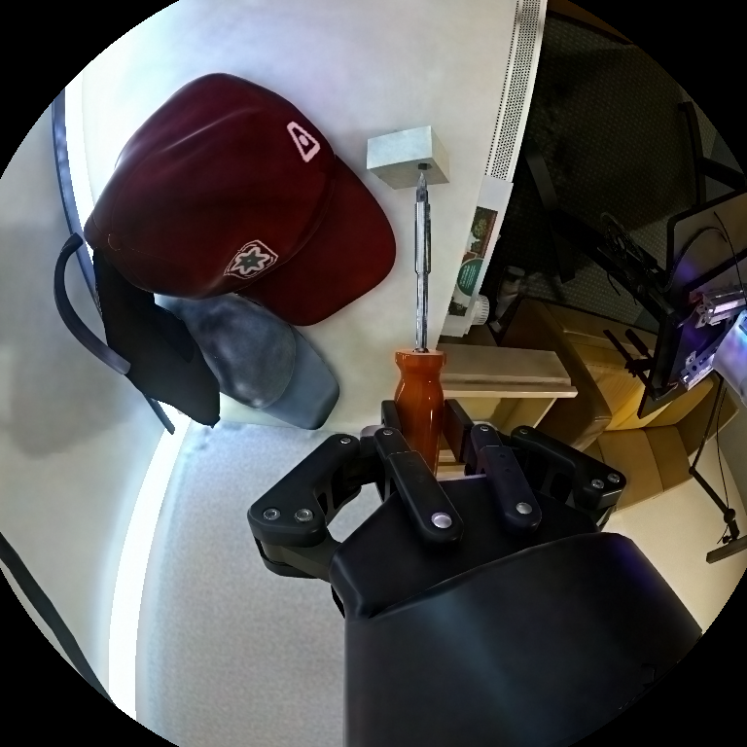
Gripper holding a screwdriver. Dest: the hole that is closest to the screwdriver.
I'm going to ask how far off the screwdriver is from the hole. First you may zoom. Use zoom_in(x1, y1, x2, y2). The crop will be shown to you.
zoom_in(390, 130, 490, 230)
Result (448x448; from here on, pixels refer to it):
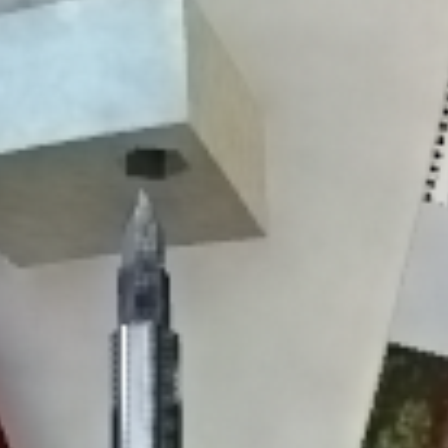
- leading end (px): (141, 192)
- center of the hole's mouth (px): (152, 163)
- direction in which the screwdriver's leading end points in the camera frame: [0.01, -0.98, -0.21]
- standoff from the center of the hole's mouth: 5.8 mm
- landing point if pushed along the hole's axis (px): (140, 156)
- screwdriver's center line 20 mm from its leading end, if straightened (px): (143, 325)
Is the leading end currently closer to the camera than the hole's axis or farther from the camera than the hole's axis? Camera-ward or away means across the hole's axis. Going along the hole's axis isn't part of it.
closer
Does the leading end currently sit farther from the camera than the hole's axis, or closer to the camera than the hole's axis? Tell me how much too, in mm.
2.1 mm closer
